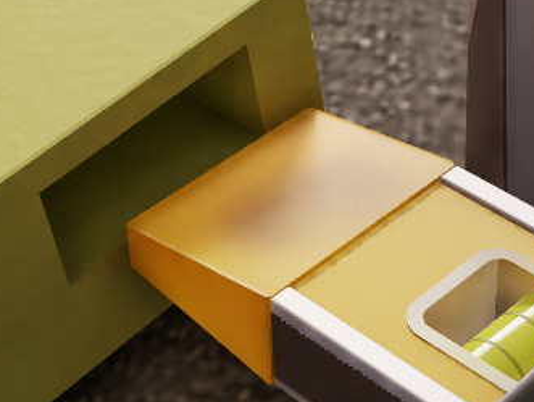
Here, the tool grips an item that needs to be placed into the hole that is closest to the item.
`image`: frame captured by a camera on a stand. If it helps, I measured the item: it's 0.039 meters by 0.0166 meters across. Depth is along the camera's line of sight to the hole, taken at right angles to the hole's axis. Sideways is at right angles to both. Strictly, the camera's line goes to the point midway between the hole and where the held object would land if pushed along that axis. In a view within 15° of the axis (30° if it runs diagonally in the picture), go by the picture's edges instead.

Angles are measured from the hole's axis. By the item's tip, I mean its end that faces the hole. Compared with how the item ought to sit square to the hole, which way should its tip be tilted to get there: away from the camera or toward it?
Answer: Away from the camera

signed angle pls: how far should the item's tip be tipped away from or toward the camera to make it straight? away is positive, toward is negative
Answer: +3°

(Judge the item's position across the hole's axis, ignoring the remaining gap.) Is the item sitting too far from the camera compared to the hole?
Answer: Yes

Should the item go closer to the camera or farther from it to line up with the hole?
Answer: Closer

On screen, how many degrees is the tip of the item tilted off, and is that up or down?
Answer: 2°, up

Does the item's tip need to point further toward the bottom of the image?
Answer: Yes

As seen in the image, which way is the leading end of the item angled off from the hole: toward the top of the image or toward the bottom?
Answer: top

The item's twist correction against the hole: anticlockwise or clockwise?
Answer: The twist correction is anticlockwise.
